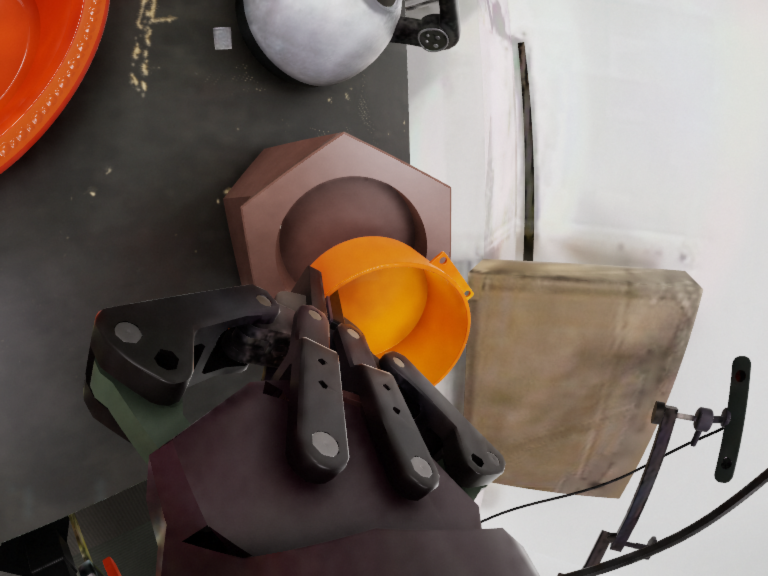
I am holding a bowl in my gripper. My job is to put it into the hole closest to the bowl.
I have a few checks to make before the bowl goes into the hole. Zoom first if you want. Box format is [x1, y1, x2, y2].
[150, 120, 500, 470]
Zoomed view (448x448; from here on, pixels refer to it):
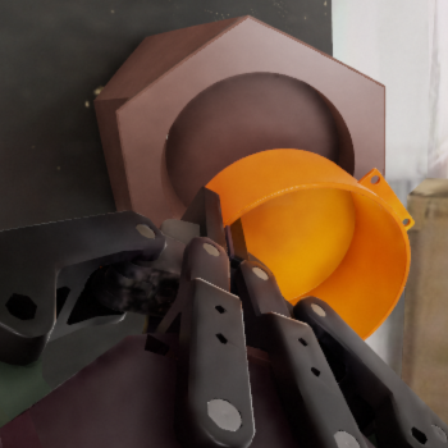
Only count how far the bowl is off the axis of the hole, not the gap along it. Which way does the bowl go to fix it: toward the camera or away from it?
Toward the camera, 24.0 mm.
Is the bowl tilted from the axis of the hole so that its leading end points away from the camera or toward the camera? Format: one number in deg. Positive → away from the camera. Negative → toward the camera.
-7
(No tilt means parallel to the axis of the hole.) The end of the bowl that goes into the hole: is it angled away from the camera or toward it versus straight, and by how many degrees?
Toward the camera, 7°
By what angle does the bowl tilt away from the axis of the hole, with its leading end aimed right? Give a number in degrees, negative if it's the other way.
-6
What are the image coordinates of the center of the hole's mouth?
x=259, y=171
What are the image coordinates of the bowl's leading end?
x=273, y=233
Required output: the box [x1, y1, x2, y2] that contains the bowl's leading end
[185, 149, 354, 303]
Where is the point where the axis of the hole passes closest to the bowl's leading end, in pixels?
x=262, y=181
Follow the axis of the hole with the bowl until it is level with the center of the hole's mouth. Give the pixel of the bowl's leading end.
x=269, y=220
